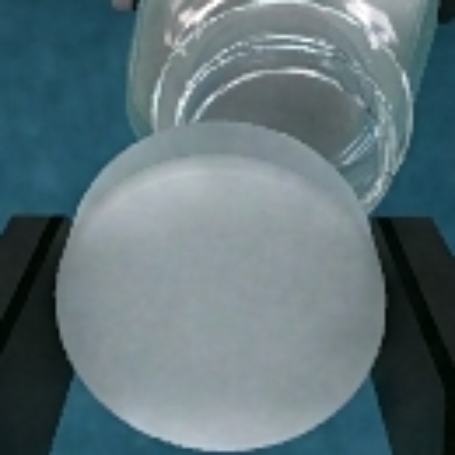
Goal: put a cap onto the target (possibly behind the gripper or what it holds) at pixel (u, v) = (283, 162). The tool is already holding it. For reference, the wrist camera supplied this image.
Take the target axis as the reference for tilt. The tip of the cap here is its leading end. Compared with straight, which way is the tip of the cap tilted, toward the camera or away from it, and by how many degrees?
Away from the camera, 7°

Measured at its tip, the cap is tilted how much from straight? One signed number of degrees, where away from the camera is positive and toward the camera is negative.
+7°

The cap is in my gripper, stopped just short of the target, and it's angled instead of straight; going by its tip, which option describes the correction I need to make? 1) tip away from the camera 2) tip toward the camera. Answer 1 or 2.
2

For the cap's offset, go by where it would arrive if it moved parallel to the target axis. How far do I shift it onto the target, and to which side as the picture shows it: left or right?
9.2 mm to the right

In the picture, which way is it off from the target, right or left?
left
